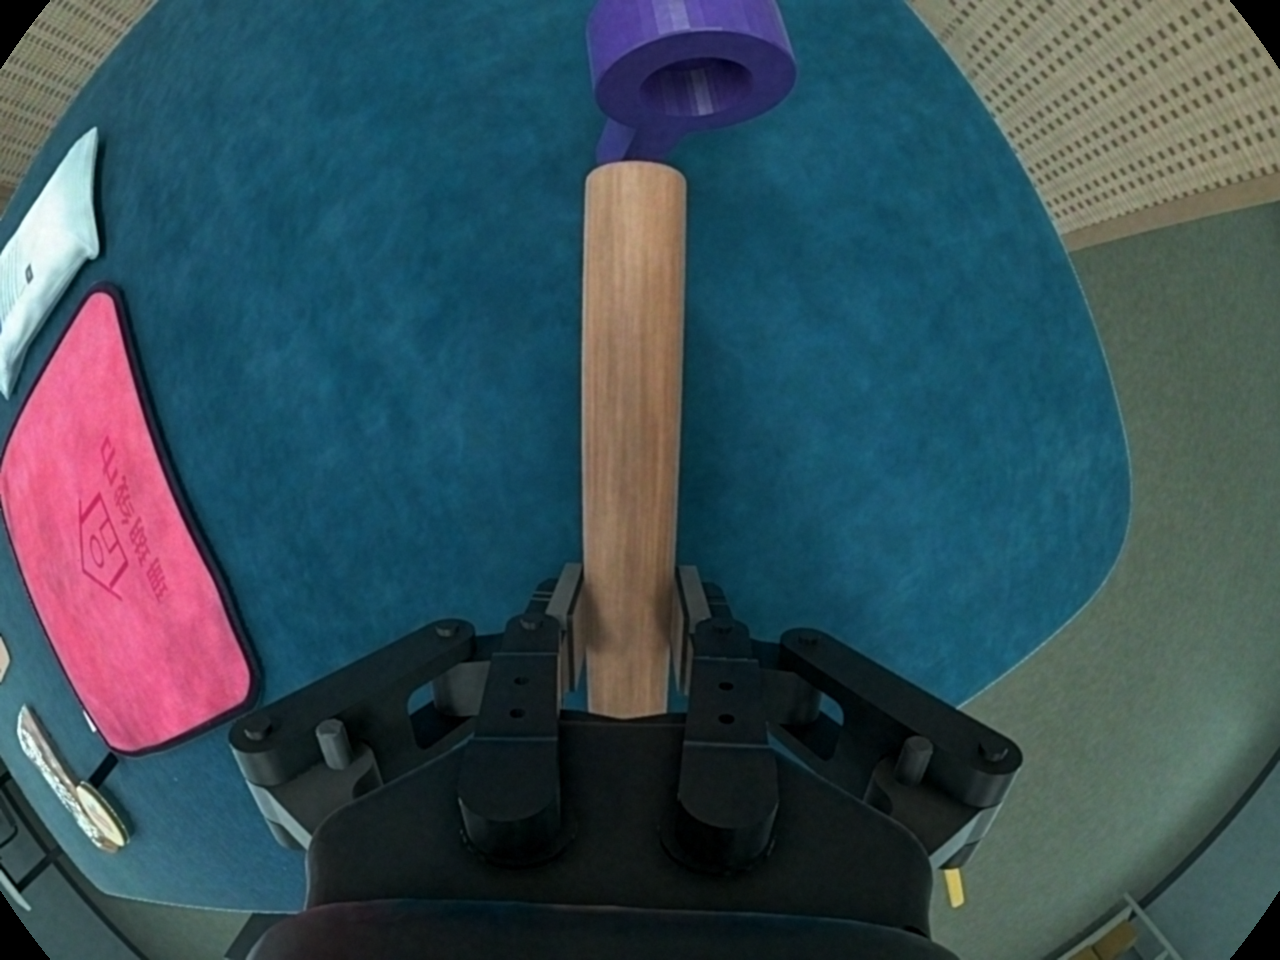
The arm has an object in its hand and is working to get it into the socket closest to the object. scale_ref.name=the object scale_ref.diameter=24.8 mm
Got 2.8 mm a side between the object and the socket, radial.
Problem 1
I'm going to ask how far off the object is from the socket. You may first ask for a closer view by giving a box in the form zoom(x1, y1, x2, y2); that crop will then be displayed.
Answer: zoom(340, 0, 930, 590)
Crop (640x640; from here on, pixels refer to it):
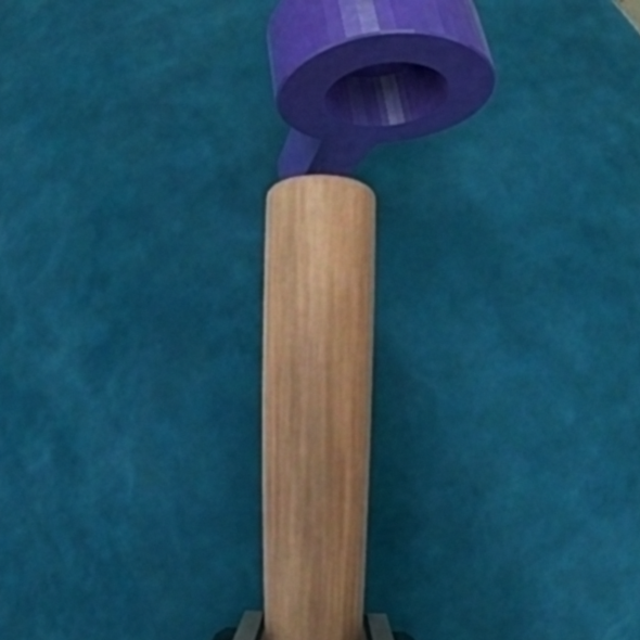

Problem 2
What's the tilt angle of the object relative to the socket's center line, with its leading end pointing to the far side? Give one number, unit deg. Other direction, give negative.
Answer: -5.4

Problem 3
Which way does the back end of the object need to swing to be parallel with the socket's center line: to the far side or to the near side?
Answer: near side

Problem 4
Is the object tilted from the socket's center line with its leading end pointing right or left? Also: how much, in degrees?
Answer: 9.1° right

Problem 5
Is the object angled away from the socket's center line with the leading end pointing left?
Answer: no
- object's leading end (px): (321, 188)
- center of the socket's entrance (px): (387, 96)
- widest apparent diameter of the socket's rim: 127 px
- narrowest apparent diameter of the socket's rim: 62 px
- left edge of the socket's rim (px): (324, 105)
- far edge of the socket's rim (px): (388, 125)
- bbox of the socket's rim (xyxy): [324, 61, 449, 126]
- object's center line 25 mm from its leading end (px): (319, 291)
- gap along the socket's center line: 24 mm
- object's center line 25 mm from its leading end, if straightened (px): (335, 288)
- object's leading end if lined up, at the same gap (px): (403, 177)
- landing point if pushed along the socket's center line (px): (309, 107)
